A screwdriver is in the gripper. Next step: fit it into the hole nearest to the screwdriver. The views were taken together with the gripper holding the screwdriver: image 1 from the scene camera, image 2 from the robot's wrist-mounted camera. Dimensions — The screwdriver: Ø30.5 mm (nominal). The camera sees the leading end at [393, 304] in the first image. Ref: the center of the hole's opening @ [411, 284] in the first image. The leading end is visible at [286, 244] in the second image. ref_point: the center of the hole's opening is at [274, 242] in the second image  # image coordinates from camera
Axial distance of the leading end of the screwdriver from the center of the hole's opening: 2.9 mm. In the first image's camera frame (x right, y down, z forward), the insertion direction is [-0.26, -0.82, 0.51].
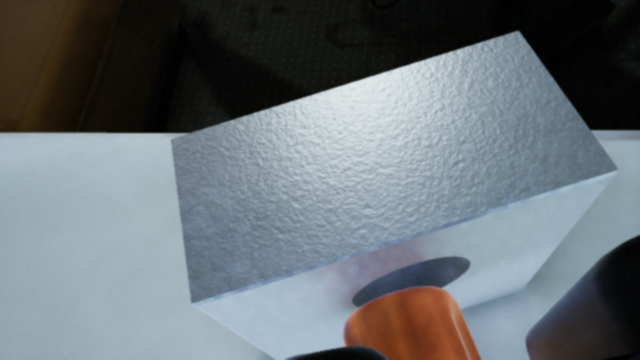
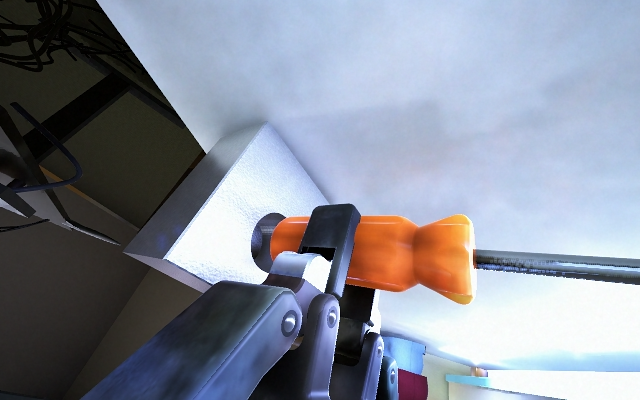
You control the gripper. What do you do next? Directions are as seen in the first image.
Move the screwdriver 6.1 mm right and 1.9 mm closer to the camera. Then guide it straight in.
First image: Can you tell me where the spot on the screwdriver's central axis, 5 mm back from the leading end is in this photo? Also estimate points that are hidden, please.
[400, 323]
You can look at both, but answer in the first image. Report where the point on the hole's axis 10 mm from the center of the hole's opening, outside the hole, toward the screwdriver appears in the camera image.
[425, 322]
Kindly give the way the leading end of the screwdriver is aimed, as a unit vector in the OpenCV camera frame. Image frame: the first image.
[-0.26, -0.82, 0.52]
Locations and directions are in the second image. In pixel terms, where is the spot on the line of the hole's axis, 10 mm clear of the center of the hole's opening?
[288, 243]
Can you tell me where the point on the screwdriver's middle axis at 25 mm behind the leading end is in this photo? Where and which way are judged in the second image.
[324, 247]
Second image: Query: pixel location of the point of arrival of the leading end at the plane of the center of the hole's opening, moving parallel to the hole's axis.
[283, 243]
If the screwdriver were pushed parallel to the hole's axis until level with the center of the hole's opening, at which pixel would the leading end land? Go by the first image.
[389, 293]
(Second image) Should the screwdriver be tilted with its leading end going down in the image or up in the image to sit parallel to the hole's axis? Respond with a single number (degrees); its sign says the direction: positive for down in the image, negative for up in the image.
1
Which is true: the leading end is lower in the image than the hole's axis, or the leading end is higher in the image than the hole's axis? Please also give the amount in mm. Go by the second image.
0.6 mm lower
